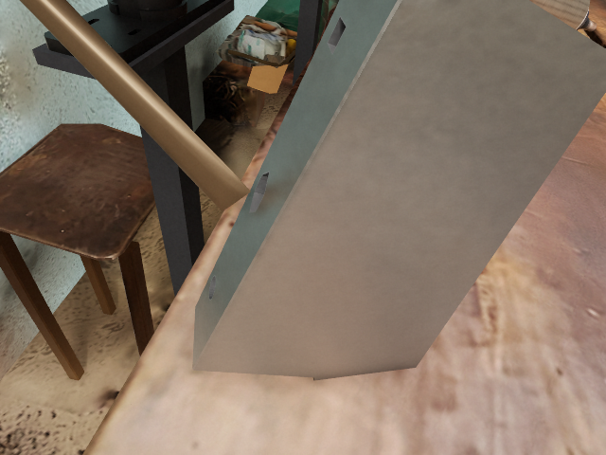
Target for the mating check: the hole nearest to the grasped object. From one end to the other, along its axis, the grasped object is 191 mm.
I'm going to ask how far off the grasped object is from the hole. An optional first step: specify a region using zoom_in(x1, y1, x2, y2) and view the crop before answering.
zoom_in(90, 80, 290, 280)
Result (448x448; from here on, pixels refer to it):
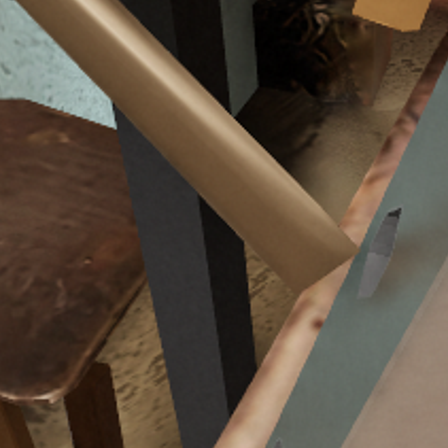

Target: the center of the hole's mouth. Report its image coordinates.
(379, 253)

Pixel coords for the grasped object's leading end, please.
(328, 273)

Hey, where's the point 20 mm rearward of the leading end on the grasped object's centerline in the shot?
(223, 163)

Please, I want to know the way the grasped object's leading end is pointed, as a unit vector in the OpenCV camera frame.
[0.63, 0.69, 0.36]

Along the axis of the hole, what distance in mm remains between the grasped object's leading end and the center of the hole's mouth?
4 mm

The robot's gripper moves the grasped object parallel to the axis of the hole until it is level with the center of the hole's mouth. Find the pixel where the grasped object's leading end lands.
(354, 279)

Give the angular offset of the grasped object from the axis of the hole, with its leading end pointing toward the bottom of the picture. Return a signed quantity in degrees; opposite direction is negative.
+33

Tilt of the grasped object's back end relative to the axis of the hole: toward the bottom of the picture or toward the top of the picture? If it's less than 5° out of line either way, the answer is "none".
Up

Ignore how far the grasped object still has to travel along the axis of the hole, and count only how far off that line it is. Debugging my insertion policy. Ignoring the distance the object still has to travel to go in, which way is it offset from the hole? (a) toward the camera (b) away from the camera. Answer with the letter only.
b

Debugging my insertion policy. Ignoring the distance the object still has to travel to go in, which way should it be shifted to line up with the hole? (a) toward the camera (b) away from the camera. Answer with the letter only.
a

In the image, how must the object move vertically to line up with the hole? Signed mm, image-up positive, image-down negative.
+4 mm
